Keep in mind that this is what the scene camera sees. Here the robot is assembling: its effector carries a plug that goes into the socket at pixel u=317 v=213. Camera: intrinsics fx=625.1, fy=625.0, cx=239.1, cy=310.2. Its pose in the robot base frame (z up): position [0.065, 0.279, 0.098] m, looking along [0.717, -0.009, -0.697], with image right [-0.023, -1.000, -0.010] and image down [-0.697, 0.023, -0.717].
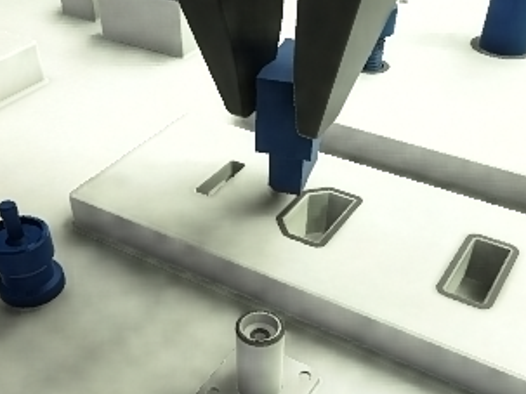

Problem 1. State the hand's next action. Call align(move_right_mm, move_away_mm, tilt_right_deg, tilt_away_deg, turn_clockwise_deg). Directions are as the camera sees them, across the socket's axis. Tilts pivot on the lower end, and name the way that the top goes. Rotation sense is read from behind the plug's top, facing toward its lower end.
align(6.2, -7.4, -1, 0, 0)
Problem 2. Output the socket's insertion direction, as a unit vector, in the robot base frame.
[0.00, 0.00, -1.00]
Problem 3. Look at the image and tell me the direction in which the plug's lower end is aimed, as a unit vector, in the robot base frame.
[0.00, 0.01, -1.00]
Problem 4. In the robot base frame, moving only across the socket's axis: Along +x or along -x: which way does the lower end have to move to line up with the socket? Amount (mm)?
8.2 mm -x
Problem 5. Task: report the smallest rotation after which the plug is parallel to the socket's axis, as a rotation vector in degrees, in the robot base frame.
[-1, 0, 0]
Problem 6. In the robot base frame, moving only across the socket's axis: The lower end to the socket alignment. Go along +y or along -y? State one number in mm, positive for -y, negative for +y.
5.1
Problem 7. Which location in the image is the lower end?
(292, 173)
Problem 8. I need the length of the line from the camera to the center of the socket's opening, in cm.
14.5 cm
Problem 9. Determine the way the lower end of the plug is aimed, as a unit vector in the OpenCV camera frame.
[0.00, 0.72, 0.70]
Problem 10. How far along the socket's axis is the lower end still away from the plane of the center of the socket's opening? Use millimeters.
5.5 mm
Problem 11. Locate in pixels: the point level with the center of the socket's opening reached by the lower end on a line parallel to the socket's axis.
(291, 193)
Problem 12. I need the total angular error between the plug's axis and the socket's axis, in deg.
1
